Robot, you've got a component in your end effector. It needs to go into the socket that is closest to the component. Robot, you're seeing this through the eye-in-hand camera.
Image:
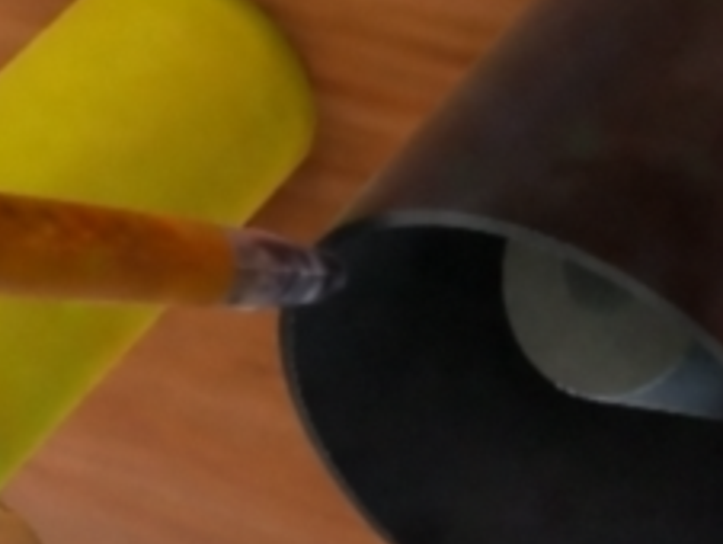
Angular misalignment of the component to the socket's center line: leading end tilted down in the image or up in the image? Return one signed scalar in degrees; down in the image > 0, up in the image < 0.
-3
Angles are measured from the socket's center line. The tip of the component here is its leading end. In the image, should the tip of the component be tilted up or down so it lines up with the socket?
down
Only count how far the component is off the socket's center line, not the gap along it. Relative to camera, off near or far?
Far
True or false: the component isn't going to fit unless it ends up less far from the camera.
True
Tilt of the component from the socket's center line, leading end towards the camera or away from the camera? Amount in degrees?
Away, 6°
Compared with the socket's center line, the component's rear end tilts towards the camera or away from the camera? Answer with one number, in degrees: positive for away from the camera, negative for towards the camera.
-6
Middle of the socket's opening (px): [602, 269]
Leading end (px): [327, 276]
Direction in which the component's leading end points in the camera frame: [0.77, 0.15, 0.62]
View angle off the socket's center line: 39°
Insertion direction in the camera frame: [0.82, 0.20, 0.54]
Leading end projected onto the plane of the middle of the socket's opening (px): [540, 315]
